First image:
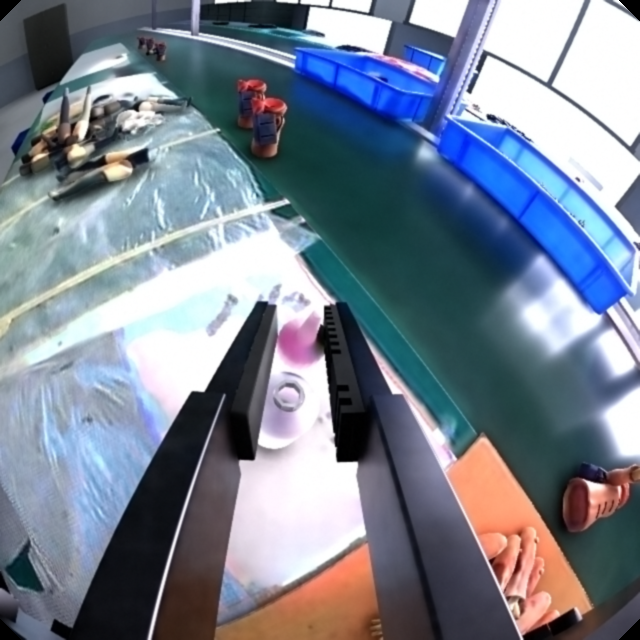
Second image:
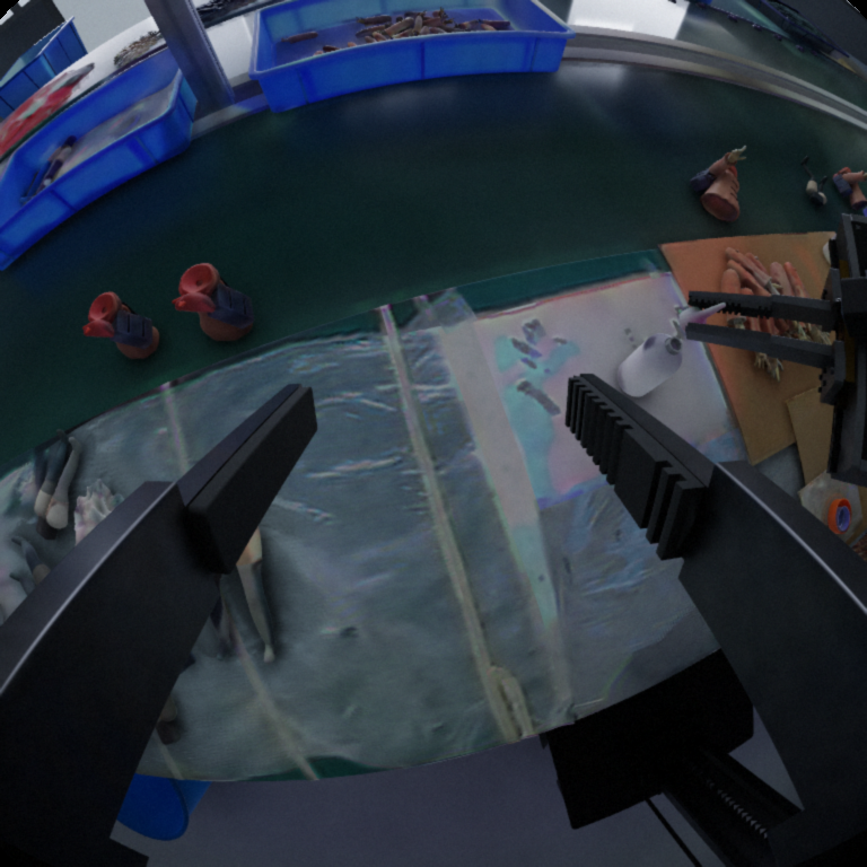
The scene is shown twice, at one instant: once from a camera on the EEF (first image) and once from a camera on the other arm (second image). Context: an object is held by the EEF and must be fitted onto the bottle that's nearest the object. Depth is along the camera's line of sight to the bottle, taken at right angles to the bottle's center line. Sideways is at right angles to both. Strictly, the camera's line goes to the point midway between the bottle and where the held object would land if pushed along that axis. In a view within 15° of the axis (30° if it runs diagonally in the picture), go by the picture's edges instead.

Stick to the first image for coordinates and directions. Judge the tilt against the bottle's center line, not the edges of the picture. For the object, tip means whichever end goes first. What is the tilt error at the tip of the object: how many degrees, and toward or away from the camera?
12° away from the camera
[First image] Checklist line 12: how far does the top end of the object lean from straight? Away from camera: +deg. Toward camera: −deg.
-12°
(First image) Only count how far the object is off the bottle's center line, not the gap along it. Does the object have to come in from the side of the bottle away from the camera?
Yes
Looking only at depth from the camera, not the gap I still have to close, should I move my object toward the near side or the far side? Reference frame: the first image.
Toward the near side.
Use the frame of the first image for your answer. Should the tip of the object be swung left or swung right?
It should be swung right.
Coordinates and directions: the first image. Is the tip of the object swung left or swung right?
It's swung left.
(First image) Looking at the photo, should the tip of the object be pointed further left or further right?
It should be pointed further right.
